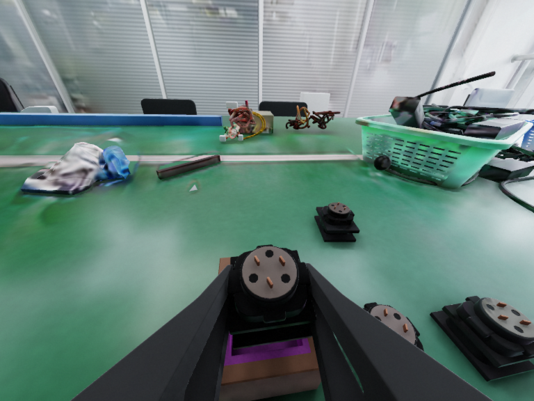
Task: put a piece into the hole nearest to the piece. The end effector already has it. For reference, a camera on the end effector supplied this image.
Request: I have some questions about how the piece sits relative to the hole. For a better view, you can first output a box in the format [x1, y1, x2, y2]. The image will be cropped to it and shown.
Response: [180, 201, 380, 401]
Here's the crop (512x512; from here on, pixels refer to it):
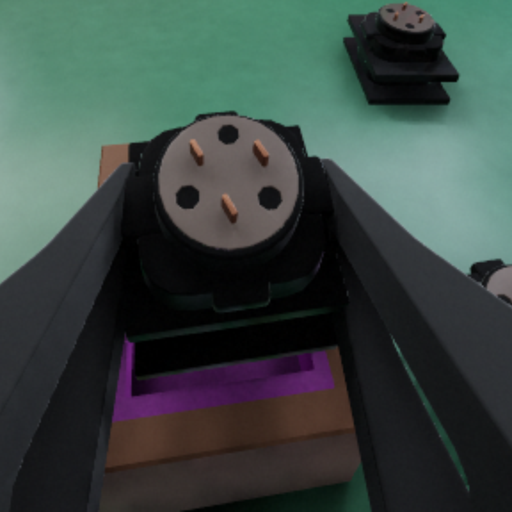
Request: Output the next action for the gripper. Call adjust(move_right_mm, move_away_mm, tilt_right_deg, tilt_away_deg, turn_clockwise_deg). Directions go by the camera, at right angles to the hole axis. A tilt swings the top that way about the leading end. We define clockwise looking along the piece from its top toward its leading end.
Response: adjust(-3.1, 4.8, 0, 10, 0)
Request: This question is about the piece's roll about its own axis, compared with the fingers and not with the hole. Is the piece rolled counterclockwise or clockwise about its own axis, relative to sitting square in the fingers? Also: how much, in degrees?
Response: counterclockwise, 6 degrees
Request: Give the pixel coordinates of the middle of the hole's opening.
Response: (211, 278)
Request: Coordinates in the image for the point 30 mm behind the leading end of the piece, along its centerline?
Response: (227, 189)
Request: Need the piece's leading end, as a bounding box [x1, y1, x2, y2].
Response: [136, 154, 336, 381]
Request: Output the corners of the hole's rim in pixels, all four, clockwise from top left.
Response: (131, 208), (271, 194), (314, 369), (125, 397)
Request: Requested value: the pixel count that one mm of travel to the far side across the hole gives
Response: 3.8
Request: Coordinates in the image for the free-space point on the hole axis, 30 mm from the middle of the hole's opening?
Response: (212, 209)
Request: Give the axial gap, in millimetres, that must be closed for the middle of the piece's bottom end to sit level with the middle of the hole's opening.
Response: 22.1 mm
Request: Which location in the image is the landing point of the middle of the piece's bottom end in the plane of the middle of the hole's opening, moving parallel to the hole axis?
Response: (222, 298)
